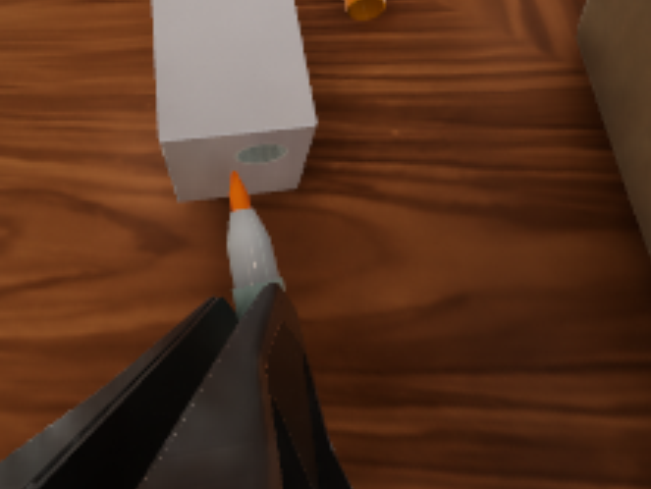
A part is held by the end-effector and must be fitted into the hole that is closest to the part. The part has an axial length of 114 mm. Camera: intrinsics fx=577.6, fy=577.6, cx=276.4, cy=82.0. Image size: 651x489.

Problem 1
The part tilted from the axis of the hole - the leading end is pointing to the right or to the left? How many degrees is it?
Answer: left, 5°
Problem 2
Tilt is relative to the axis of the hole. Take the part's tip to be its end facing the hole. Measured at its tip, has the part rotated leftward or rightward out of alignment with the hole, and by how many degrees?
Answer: Leftward, 5°
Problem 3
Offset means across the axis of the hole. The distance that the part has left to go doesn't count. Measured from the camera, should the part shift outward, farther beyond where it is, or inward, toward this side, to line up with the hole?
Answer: Outward
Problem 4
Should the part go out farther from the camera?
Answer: Yes
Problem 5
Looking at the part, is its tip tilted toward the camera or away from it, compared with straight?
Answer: toward
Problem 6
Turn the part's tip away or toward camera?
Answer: away
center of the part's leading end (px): (233, 170)
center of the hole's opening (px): (261, 154)
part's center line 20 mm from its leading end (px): (251, 257)
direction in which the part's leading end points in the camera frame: [-0.22, -0.95, 0.22]
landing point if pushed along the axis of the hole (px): (231, 151)
